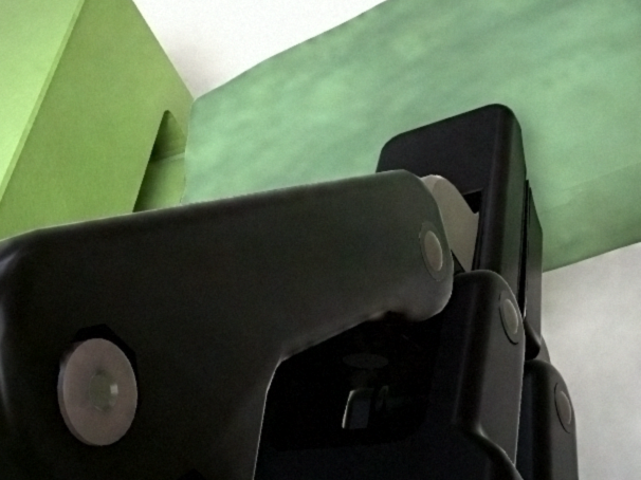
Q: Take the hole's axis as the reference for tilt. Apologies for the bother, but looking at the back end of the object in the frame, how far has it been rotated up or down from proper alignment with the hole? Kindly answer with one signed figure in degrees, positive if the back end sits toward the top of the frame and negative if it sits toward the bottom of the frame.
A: +9°

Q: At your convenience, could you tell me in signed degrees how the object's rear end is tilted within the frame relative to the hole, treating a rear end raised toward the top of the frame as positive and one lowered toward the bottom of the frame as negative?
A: +9°

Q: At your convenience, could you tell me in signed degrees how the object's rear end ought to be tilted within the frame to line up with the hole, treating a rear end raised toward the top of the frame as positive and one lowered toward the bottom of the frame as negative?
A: -9°
